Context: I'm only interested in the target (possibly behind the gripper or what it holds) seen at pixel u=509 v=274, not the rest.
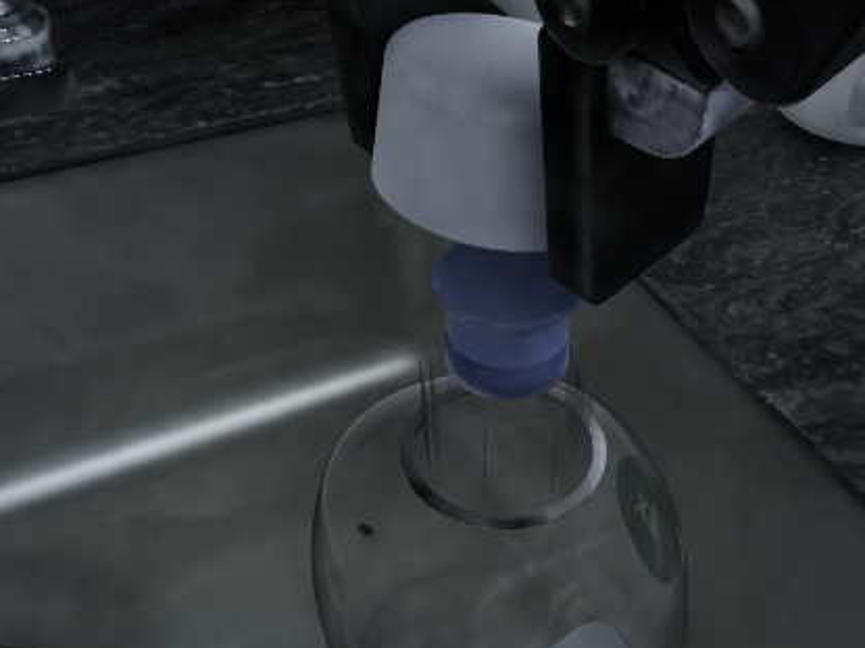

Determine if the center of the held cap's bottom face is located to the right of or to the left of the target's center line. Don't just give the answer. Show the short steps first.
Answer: Bottom at (492, 186), target at (509, 274)
Gap along the axis ≈ 8.8 mm
Pushed straight on, it lands at (491, 240)
Its miss has a component of 19.1 px to the left
Scale that way ≈ 7.34 px/mm
Offset = 19.1 / 7.34 = 2.6 mm
Final answer: Left
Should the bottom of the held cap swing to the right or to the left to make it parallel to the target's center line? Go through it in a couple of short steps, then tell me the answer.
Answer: Bottom at (492, 186)
10 mm back along its center line: (504, 118)
If it were straight, that would be at (494, 119)
The difference has a component of 10.3 px to the right
At about 7.87 px/mm, that's 10.3 / 7.87 = 1.3 mm
Its top leans asin(1.3 / 10) = 7° that way, so its bottom points to the left
Final answer: Right
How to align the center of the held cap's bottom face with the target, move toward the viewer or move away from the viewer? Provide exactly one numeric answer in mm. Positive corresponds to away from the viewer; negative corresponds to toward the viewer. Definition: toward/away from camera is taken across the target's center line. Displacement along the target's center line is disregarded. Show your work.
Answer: Bottom at (492, 186), target at (509, 274)
Gap along the axis ≈ 8.8 mm
Pushed straight on, it lands at (491, 240)
Its miss has a component of 32.8 px away from the viewer
Scale that way ≈ 4.36 px/mm
Offset = 32.8 / 4.36 = 7.5 mm
Final answer: -7.5
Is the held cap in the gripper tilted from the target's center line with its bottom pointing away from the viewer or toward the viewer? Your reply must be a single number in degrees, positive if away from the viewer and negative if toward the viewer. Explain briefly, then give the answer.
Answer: If it were straight, the held cap would be seen about 57° from end-on
It's seen about 62° from end-on
Its top leans 62 - 57 = 5° away from the viewer, so its bottom points toward the viewer
Final answer: -5
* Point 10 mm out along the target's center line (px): (512, 211)
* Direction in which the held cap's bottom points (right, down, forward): [-0.21, 0.76, 0.61]
